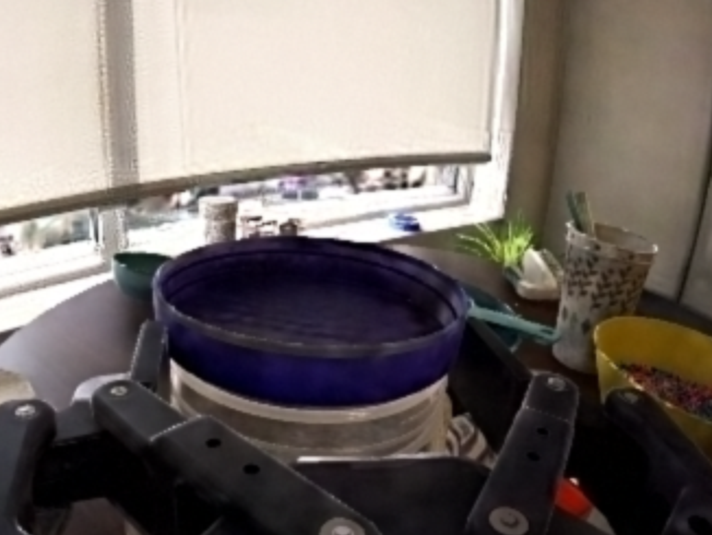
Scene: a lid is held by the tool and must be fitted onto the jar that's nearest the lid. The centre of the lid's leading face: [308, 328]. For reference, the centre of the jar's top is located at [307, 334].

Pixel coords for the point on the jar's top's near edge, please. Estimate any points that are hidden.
[301, 414]

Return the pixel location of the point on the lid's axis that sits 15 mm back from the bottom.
[311, 282]

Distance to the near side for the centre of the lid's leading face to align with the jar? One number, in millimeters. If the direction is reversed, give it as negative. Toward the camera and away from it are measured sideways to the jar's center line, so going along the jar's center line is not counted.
-5

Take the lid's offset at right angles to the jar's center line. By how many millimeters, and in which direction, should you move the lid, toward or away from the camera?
5 mm away from the camera

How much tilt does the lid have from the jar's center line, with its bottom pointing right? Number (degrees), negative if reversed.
0

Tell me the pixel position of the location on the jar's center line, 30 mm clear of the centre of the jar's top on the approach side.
[313, 242]

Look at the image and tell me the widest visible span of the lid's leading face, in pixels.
300 px

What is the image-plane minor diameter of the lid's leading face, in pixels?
129 px

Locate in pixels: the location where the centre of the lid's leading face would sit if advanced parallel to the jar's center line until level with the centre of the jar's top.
[307, 341]

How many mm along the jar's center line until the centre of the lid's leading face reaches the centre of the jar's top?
4 mm

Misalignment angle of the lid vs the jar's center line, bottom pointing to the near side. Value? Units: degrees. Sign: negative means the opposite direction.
+1

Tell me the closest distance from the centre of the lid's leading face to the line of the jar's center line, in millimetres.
5 mm
